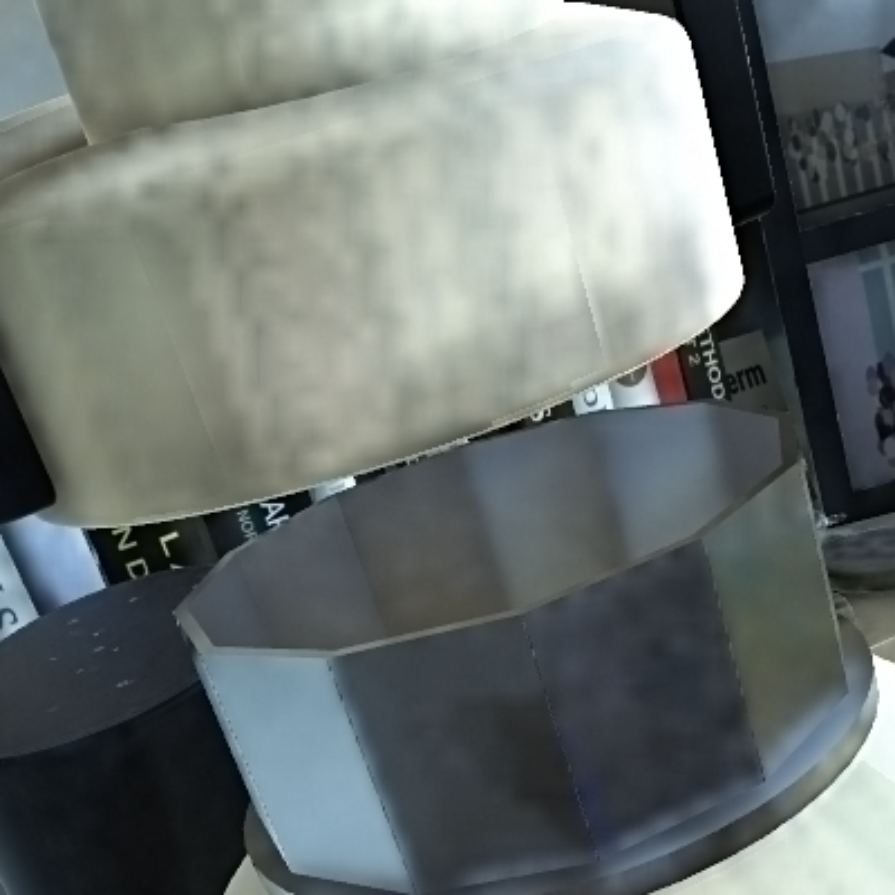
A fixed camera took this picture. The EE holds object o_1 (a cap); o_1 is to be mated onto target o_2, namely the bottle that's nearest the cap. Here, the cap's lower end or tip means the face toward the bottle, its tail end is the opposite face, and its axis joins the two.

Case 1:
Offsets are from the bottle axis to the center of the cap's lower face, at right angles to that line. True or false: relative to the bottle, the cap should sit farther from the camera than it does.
False
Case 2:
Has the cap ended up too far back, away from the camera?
Yes
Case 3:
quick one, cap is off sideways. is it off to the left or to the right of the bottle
to the left
